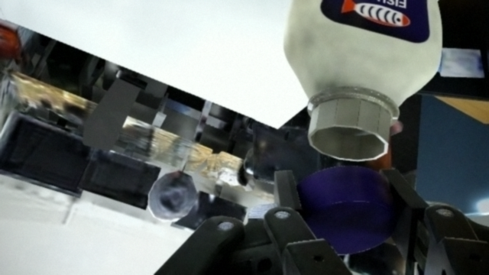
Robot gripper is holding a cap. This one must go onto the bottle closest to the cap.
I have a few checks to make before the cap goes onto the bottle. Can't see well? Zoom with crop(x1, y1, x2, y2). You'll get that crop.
crop(250, 80, 400, 230)
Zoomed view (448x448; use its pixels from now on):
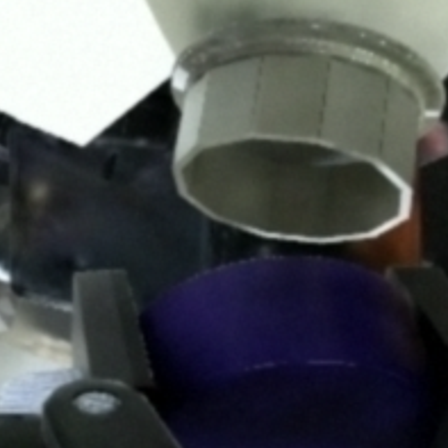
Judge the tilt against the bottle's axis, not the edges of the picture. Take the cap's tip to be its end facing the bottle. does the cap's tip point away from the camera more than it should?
yes
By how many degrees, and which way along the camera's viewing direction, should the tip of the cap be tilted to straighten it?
18° toward the camera
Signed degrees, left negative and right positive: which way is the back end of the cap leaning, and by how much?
+16°
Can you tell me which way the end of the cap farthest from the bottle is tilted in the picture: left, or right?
Right
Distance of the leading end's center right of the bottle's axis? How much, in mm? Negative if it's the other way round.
-0.4
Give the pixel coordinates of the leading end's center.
(263, 346)
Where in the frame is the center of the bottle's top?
(289, 192)
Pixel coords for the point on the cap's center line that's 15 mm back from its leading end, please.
(282, 440)
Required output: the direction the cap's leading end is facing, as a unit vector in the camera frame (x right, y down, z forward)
[0.01, -0.71, 0.70]
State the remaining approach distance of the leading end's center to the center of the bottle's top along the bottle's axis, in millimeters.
24.4 mm
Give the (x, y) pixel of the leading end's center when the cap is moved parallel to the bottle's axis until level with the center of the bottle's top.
(286, 191)
